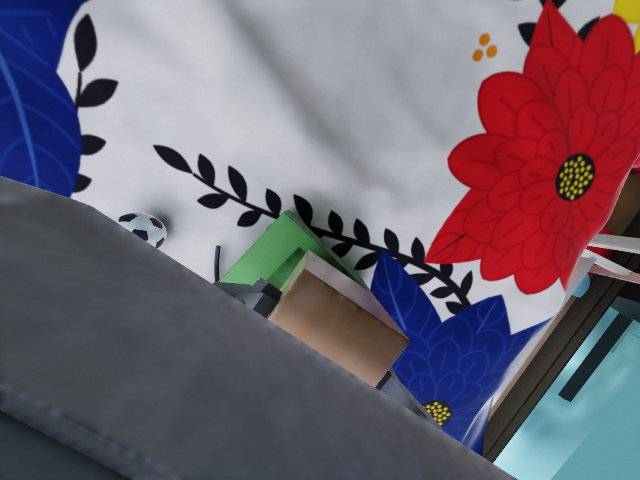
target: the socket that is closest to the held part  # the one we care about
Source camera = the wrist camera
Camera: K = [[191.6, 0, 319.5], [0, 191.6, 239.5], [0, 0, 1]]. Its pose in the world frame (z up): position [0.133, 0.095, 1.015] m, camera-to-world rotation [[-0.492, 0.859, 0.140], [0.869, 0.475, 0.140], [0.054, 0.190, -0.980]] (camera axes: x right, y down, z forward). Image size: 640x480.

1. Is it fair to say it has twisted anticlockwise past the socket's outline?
Yes
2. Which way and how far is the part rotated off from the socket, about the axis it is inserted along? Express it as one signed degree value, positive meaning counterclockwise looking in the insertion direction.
+9°
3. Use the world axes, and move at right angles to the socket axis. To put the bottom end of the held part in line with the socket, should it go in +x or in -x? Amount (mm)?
10.1 mm +x
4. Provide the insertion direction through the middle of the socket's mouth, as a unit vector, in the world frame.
[0.00, 0.00, -1.00]
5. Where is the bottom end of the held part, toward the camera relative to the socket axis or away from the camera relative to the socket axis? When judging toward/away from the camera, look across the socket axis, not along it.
Toward
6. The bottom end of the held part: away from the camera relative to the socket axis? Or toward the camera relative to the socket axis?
Toward
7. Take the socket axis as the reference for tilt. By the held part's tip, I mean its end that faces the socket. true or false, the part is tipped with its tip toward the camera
false
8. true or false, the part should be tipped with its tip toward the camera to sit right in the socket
true
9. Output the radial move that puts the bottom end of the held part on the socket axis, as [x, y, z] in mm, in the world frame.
[10.1, -10.0, 0.0]
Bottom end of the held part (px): (318, 303)
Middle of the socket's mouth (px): (300, 299)
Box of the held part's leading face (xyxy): [262, 249, 372, 355]
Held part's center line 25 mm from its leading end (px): (318, 320)
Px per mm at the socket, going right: 1.2
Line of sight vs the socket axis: 28°
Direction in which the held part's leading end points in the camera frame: [-0.03, -0.10, 1.00]
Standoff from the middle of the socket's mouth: 14.1 mm
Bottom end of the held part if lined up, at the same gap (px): (299, 308)
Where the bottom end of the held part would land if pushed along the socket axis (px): (317, 294)
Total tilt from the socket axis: 6°
